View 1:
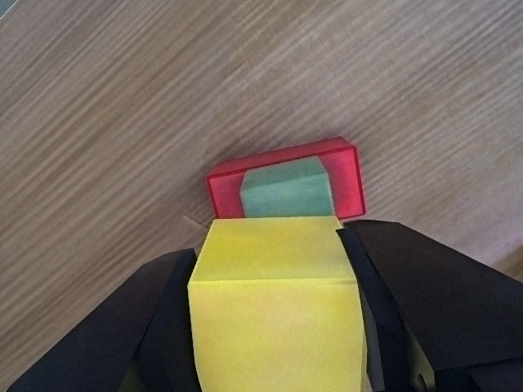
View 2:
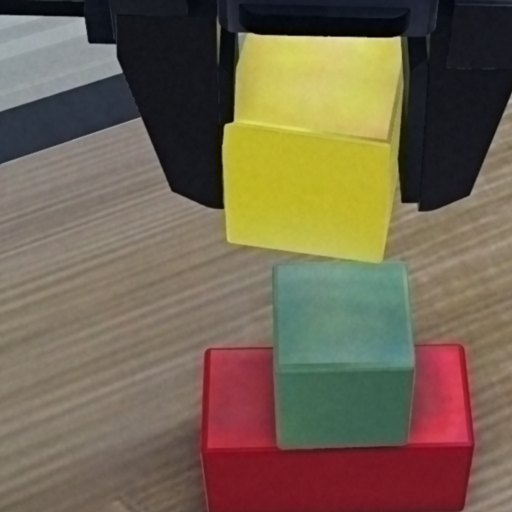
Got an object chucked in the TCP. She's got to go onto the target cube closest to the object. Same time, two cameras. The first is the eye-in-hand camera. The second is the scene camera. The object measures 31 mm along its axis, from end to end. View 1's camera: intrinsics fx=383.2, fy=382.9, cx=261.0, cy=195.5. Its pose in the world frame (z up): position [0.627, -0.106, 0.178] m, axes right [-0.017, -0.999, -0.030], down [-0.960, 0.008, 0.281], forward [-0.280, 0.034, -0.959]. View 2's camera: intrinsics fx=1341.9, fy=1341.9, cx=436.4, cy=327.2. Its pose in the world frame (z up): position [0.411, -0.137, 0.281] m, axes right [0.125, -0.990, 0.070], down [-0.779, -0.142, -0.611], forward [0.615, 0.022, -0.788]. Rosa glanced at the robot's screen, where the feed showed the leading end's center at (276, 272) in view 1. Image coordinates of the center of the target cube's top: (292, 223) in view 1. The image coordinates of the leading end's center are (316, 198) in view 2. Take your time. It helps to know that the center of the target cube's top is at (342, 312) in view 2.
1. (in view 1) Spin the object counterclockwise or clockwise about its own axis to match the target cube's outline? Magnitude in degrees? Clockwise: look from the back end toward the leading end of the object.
Counterclockwise, 11°
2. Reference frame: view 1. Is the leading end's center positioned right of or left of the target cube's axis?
Left
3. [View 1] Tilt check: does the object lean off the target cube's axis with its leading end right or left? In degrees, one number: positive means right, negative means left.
-1
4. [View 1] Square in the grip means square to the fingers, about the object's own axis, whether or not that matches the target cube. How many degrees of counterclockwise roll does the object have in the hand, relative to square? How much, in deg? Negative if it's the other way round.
-10
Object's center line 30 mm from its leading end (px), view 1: (280, 356)
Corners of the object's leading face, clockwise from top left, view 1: (212, 218), (336, 214), (334, 323), (220, 325)
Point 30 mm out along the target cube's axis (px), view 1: (297, 266)
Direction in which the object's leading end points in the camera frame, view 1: [0.01, -0.28, 0.96]
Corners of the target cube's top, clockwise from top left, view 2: (271, 259), (407, 257), (417, 367), (272, 370)
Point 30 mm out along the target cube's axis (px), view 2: (344, 214)
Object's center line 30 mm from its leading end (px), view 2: (319, 77)
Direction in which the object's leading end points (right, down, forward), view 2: [-0.09, 0.61, 0.79]
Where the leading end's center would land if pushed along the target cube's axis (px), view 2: (316, 308)
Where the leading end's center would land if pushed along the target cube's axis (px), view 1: (275, 224)
